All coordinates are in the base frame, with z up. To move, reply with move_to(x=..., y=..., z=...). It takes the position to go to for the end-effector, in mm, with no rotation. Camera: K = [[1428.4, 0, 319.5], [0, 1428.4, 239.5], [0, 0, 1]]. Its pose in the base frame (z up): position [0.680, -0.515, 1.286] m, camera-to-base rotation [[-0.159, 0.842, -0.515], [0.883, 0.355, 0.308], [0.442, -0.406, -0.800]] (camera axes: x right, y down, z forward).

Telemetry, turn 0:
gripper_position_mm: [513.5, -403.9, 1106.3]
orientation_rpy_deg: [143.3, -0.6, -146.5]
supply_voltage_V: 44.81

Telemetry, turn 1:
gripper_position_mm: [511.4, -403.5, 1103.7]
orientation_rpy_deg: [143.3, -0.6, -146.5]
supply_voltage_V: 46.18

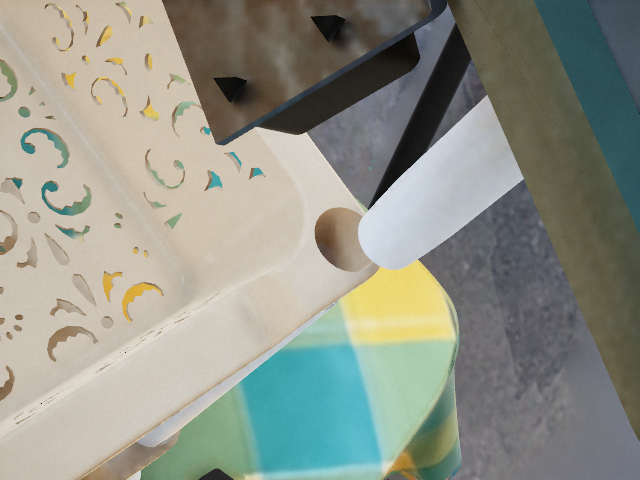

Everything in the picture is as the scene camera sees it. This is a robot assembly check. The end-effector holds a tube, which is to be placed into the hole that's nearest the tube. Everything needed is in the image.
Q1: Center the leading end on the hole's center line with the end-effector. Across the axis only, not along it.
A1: move_to(x=510.3, y=-410.1, z=1103.7)
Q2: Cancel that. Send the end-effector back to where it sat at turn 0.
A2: move_to(x=513.5, y=-403.9, z=1106.3)
